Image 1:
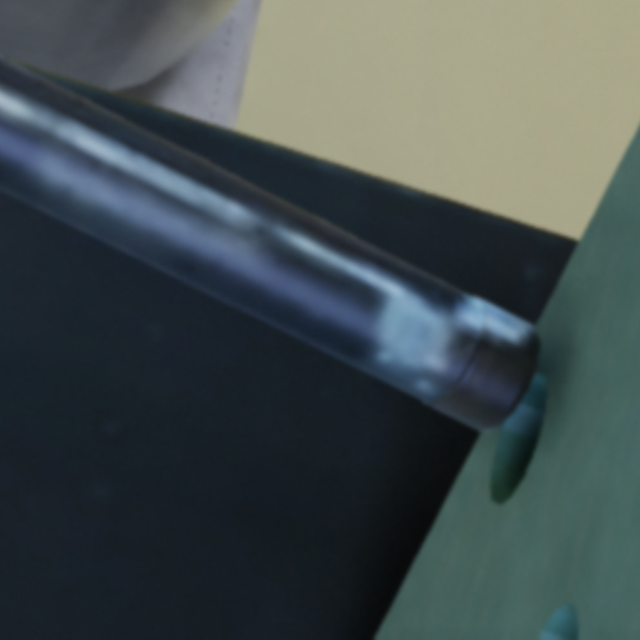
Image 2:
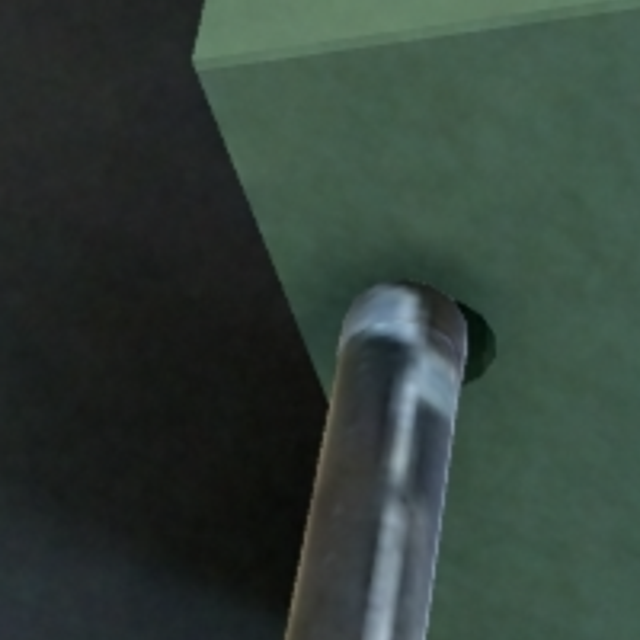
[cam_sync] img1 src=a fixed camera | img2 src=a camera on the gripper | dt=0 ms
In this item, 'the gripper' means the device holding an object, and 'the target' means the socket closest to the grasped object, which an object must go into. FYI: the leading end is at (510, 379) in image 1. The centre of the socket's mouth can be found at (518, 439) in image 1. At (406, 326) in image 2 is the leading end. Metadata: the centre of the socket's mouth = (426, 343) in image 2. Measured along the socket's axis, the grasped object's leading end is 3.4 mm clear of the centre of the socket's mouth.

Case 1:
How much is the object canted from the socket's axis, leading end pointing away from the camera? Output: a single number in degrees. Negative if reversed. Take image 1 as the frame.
7
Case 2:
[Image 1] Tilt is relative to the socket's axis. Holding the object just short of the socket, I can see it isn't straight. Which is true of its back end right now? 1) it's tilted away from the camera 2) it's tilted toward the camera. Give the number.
2
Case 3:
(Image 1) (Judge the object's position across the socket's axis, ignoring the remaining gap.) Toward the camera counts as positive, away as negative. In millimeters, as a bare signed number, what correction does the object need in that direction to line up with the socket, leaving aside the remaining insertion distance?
-3
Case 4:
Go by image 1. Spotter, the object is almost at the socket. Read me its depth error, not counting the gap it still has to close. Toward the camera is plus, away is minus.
+3 mm
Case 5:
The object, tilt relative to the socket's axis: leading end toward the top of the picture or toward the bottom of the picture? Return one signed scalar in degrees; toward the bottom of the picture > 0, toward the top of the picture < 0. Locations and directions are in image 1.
7
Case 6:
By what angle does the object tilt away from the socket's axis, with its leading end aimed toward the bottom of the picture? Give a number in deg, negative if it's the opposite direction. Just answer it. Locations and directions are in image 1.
7
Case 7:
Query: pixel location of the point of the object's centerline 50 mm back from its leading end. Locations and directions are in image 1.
(46, 146)
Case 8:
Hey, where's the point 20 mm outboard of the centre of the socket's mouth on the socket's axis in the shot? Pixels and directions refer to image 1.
(320, 373)
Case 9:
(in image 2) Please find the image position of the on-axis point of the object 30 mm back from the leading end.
(372, 540)
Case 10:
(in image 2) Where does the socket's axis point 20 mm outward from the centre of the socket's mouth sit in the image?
(405, 509)
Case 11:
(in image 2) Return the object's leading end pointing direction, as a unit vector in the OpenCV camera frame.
[0.12, -0.60, 0.79]
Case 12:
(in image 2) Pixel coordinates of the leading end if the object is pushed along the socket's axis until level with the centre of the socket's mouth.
(410, 299)
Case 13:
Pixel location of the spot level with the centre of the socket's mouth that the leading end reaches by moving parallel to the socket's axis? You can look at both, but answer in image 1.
(543, 391)
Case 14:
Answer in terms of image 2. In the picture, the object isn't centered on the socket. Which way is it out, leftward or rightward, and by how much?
Leftward, 2 mm
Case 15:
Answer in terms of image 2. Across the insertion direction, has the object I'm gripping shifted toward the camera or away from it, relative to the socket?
It has shifted toward the camera.
